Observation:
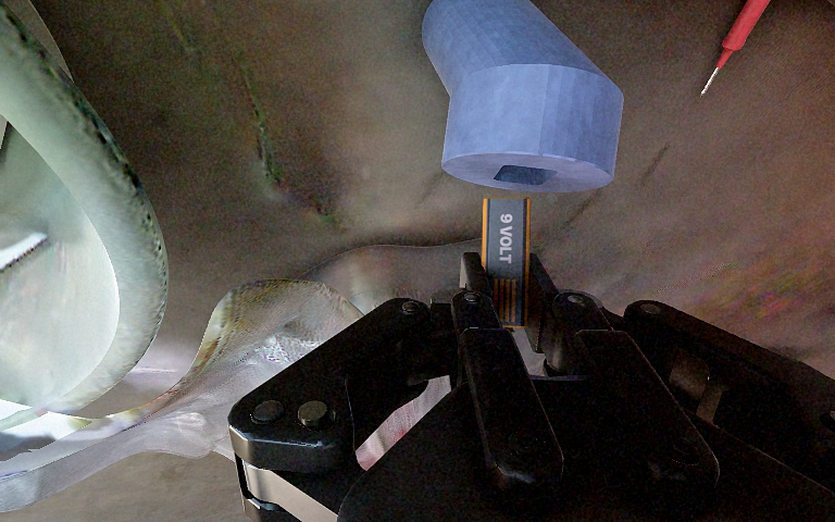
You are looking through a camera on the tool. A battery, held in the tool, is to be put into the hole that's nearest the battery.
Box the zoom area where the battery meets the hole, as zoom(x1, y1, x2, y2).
zoom(390, 140, 630, 380)
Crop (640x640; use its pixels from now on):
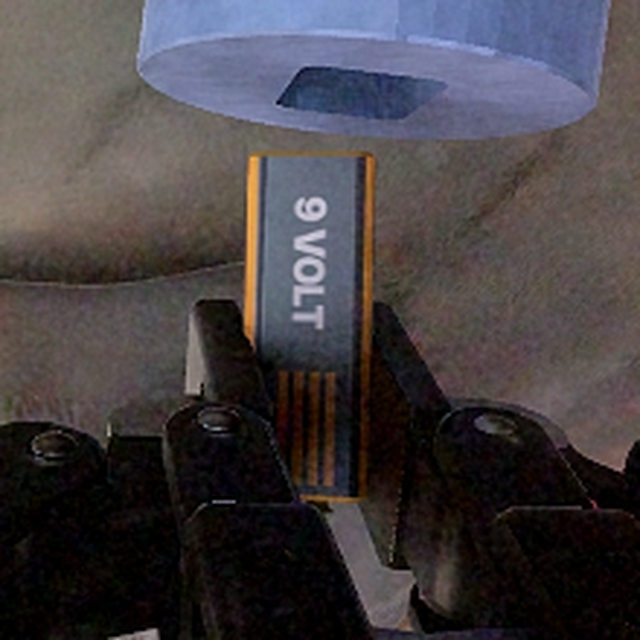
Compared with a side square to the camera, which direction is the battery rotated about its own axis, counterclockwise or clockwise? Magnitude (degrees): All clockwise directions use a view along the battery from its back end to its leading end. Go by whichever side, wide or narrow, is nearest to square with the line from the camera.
Clockwise, 2.5°
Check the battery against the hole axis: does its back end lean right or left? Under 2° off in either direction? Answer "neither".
Right
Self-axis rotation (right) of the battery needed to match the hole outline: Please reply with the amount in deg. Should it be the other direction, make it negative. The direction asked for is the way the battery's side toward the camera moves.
6.8
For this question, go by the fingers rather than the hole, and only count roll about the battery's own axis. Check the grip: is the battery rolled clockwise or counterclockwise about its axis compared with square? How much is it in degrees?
Counterclockwise, 8.3°
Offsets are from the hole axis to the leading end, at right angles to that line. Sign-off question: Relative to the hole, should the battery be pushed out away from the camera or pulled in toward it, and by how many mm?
In toward the camera, 4.1 mm
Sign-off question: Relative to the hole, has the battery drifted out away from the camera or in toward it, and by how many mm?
Out away from the camera, 4.1 mm
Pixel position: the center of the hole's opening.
(355, 95)
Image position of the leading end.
(307, 165)
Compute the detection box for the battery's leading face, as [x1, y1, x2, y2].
[246, 150, 379, 178]
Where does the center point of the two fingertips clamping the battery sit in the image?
(284, 360)
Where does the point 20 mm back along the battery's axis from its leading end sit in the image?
(303, 308)
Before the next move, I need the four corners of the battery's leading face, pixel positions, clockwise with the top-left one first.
(246, 150), (379, 150), (360, 178), (246, 177)
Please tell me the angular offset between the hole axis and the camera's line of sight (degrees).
77.7°
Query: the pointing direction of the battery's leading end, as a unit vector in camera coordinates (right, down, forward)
[0.03, -1.00, 0.01]
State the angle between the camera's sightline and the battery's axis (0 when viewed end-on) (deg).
81.6°
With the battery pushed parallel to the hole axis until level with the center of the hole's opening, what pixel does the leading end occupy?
(316, 98)
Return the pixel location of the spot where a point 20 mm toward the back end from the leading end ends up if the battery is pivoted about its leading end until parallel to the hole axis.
(288, 307)
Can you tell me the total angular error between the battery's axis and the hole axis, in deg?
6.0°
